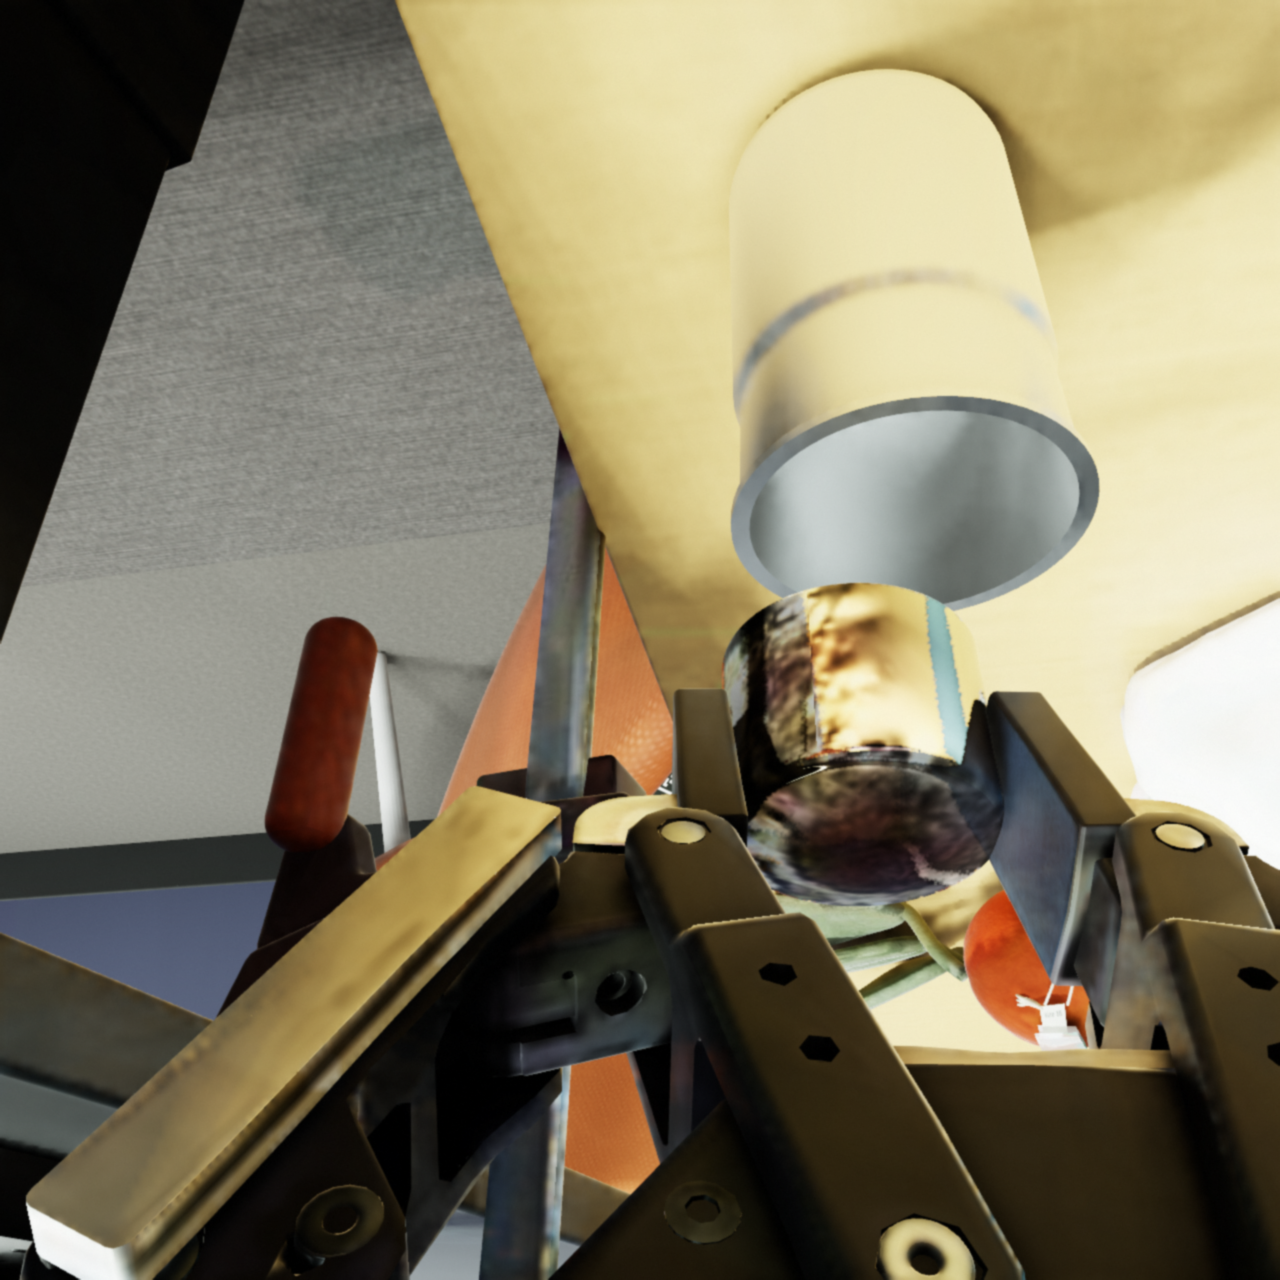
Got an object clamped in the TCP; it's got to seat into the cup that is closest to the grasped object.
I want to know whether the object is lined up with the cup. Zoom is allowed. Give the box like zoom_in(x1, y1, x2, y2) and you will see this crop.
zoom_in(550, 230, 1280, 960)
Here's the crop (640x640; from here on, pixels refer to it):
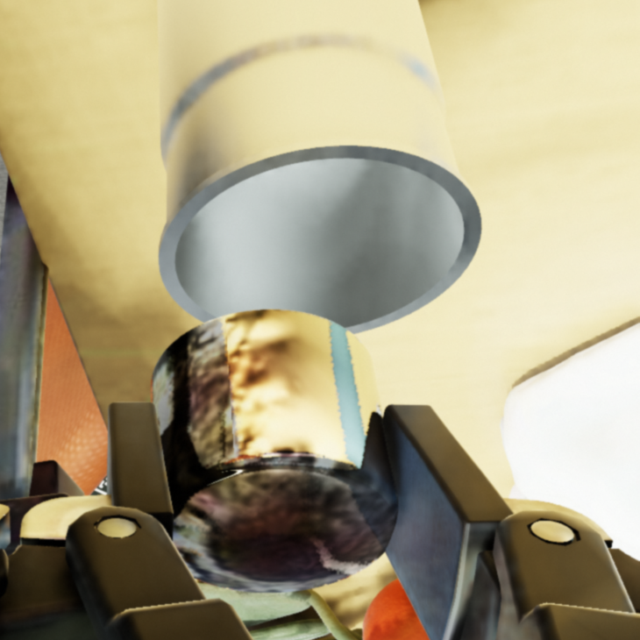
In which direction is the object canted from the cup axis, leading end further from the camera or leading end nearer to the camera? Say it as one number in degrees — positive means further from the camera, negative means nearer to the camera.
10
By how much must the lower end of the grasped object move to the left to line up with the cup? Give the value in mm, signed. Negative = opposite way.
-12.0
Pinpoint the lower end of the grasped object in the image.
(261, 383)
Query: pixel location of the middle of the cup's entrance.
(315, 251)
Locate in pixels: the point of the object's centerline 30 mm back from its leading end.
(273, 533)
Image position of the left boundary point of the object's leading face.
(152, 394)
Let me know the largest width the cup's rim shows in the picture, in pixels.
291 px
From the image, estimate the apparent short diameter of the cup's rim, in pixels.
171 px
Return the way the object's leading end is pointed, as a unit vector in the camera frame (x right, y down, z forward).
[0.05, -0.74, 0.67]
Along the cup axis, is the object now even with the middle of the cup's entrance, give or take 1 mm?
no
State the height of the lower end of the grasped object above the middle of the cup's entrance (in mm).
28.1 mm
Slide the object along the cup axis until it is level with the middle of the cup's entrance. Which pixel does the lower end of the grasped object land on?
(248, 251)
